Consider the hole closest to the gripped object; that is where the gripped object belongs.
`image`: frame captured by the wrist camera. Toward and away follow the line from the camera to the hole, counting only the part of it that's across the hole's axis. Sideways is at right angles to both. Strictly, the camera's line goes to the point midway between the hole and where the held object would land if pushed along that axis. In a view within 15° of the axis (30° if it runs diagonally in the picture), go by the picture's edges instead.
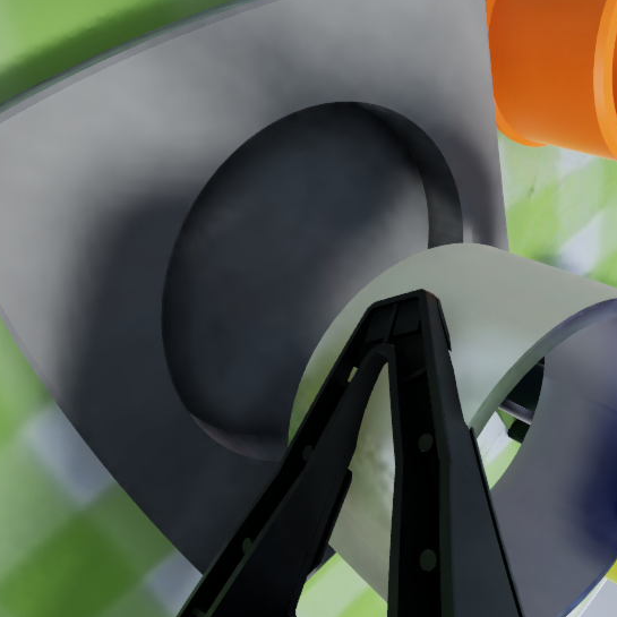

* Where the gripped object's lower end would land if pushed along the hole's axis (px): (377, 373)
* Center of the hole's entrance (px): (336, 293)

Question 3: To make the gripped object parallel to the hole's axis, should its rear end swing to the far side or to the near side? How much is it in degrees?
8.0° to the far side

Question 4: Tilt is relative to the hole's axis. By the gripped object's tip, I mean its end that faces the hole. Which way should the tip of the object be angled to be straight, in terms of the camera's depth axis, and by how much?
Toward the camera, 8.0°
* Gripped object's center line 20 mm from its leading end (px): (497, 447)
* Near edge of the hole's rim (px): (196, 198)
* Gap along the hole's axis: 24.0 mm

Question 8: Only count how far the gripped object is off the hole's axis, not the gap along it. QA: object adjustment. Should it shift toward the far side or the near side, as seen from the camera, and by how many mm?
Near side, 27.3 mm

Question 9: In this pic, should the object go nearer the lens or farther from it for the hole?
Nearer
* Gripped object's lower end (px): (441, 412)
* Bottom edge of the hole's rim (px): (249, 457)
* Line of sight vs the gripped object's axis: 48.3°
